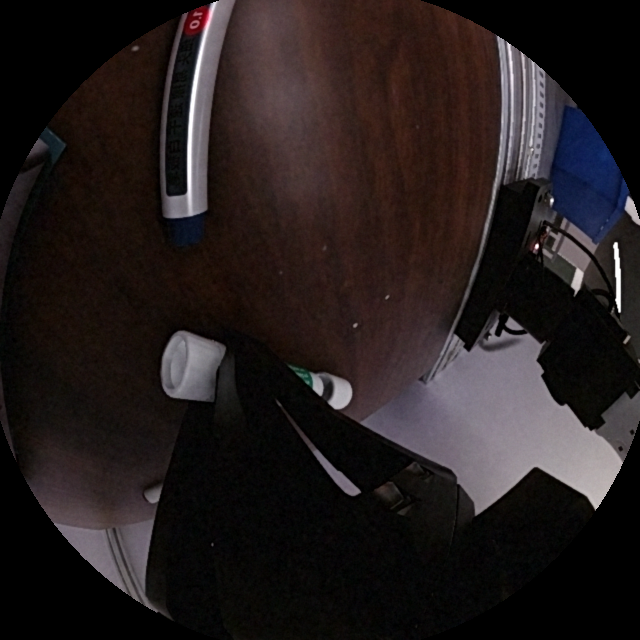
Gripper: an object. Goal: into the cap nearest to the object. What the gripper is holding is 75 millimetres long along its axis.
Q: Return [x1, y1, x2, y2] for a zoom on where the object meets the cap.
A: [260, 360, 360, 460]
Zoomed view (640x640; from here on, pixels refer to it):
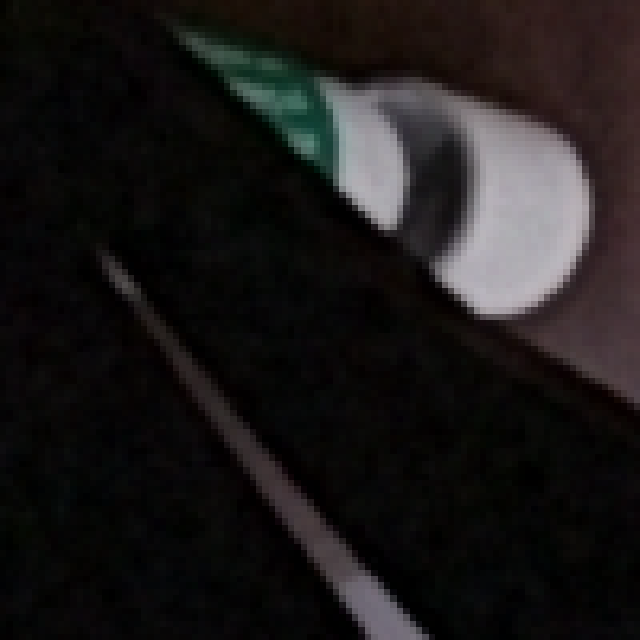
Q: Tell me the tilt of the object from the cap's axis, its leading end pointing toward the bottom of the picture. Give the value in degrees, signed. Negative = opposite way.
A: -3
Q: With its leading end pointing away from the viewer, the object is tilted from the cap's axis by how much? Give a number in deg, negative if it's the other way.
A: 4
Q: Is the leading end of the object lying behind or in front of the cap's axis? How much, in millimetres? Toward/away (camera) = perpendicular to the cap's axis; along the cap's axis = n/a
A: behind, 2.5 mm
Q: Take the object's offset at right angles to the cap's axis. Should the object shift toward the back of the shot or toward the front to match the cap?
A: Toward the front
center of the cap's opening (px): (376, 189)
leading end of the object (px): (328, 179)
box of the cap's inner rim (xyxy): [292, 90, 467, 290]
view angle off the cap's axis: 33°
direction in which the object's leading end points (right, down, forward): [0.47, 0.31, 0.82]
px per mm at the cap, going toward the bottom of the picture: 12.1
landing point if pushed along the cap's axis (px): (352, 184)
